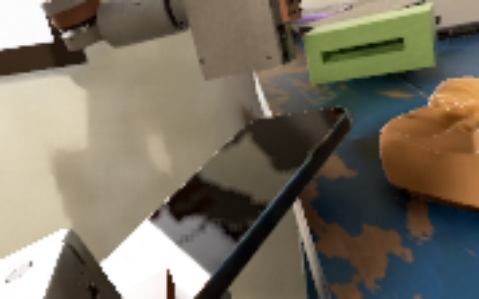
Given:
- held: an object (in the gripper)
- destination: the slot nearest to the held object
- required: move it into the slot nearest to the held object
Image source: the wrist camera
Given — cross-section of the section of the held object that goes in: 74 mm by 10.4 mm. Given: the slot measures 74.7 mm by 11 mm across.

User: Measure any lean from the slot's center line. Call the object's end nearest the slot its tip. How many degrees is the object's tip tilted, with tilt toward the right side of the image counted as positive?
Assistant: 10°
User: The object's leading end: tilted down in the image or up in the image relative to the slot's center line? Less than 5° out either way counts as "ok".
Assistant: up
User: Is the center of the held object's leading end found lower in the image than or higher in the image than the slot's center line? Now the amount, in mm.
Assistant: Unclear from this view: somewhere between 5.0 mm higher and 5.0 mm lower. A closer look or another angle would help.
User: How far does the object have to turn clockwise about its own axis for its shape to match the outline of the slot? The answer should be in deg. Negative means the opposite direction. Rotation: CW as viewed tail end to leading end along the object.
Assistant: 6
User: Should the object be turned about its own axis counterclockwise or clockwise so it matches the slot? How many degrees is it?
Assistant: 6° clockwise
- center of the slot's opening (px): (361,51)
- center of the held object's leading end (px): (301,119)
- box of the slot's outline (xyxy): [320, 37, 405, 64]
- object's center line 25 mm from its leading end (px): (280,141)
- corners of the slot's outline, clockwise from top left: (320,52), (403,37), (405,49), (322,64)
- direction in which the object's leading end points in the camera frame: [0.54, -0.59, 0.61]
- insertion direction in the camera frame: [0.39, -0.45, 0.80]
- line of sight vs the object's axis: 43°
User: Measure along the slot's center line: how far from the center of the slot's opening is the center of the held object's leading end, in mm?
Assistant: Can't tell exactly at this size: about 154 to 200 mm. A closer look would help.
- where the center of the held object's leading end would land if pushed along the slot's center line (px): (361,51)
